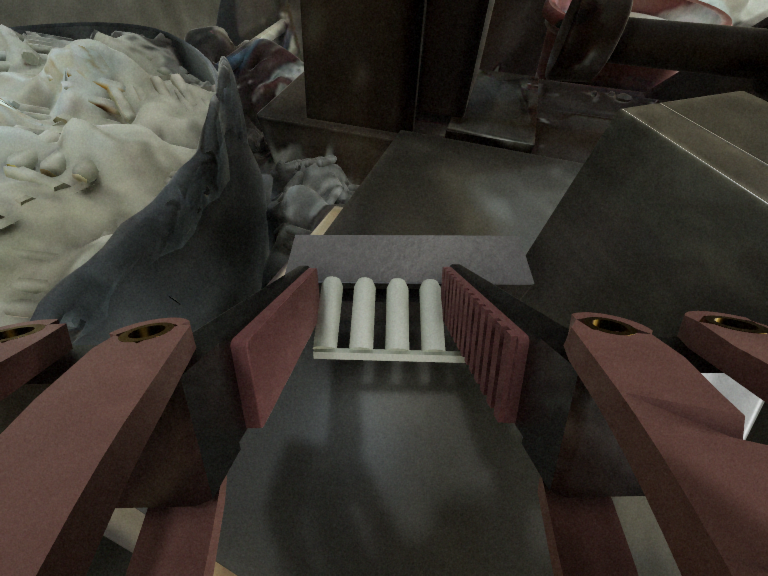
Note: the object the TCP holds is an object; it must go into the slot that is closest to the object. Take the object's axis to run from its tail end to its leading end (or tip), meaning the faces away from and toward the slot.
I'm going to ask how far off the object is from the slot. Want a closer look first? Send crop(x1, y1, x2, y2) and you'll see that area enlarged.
crop(270, 210, 510, 450)
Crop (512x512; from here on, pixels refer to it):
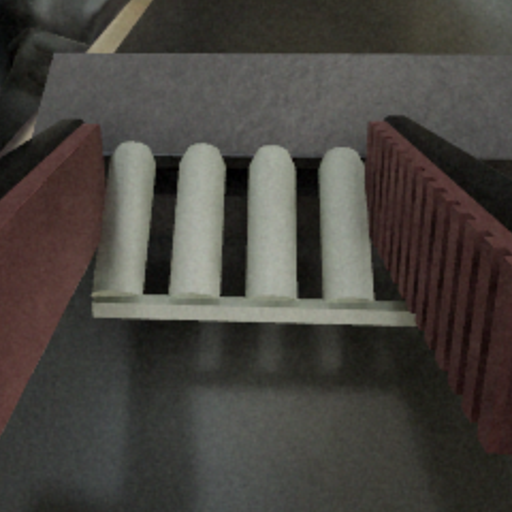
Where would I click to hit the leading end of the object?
(237, 151)
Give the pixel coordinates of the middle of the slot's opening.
(235, 182)
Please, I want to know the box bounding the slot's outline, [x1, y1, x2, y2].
[116, 167, 355, 196]
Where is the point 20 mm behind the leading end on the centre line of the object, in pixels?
(234, 254)
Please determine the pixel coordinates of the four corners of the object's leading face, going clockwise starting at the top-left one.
(111, 139), (364, 146), (356, 163), (118, 157)
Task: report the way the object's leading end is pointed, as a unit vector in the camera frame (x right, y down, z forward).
[0.03, -0.90, 0.43]
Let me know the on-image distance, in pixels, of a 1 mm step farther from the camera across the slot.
2.4
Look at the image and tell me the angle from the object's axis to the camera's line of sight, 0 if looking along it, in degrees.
62.9
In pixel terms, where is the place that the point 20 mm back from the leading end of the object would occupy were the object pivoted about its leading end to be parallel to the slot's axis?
(234, 249)
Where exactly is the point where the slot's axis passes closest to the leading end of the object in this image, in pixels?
(234, 189)
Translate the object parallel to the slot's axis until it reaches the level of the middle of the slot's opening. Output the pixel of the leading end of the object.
(238, 144)
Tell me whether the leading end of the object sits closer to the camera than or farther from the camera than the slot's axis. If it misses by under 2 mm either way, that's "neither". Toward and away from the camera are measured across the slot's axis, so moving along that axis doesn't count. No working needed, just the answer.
closer
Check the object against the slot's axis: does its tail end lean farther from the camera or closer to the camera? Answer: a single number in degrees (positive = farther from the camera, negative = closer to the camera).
6.4
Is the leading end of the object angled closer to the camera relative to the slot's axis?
yes
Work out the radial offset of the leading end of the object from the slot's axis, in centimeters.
1.4
